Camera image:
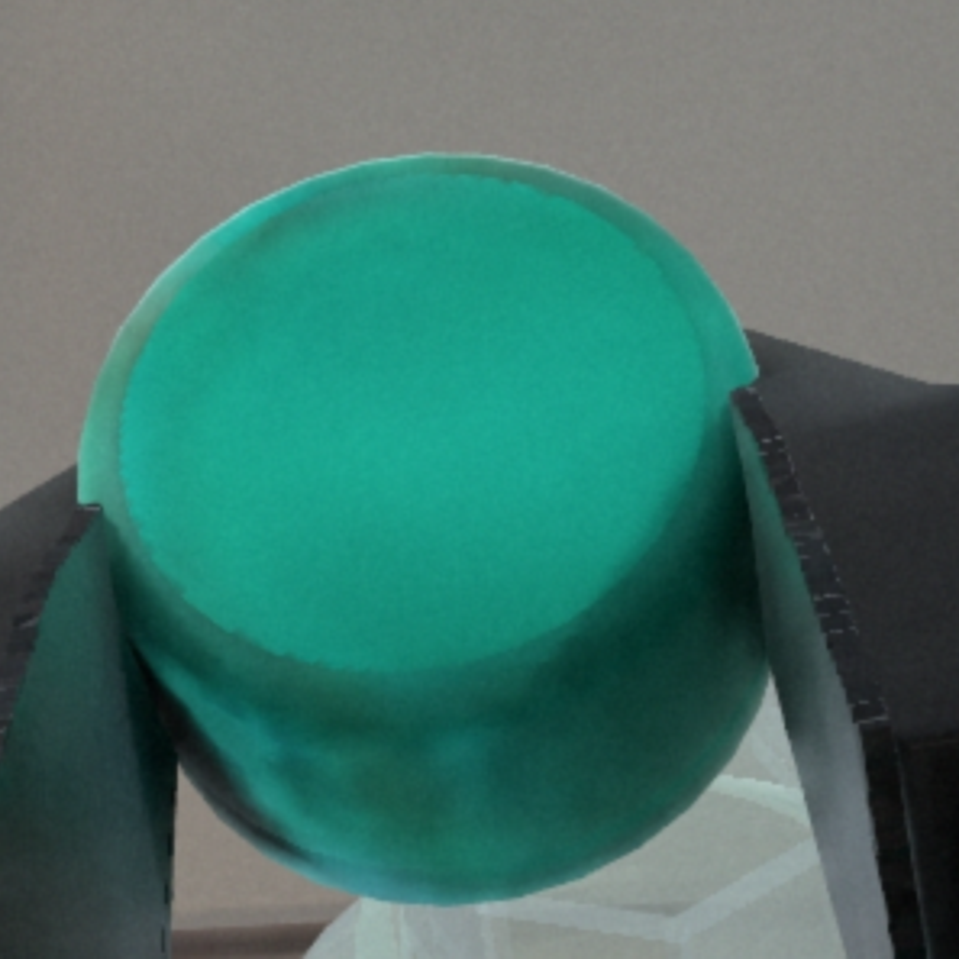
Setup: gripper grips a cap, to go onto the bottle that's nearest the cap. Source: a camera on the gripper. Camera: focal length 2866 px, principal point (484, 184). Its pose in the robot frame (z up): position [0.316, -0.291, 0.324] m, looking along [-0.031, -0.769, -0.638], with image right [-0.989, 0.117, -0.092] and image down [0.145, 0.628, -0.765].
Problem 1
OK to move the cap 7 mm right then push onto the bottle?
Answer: Not yet. Tilt the cap's top 3° right and 12° away from the camera, pivoting on its leading end. Then make that move, and push it straight on.
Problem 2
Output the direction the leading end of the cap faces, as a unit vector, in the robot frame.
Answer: [-0.06, -0.21, -0.98]
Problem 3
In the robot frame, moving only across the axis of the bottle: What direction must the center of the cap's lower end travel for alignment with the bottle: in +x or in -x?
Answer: -x
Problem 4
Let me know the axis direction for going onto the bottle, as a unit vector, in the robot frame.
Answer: [0.00, 0.00, -1.00]
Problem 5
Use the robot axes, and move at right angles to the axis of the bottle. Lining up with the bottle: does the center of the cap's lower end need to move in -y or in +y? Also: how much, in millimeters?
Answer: +y, 1 mm
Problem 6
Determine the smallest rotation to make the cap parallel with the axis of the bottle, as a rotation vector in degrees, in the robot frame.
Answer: [12, -3, 0]
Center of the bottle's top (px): (629, 732)
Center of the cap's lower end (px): (462, 607)
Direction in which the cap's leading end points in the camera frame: [0.12, 0.61, 0.78]
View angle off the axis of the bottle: 39°
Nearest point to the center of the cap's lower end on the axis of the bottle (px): (616, 599)
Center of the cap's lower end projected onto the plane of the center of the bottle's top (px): (481, 740)
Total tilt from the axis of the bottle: 13°
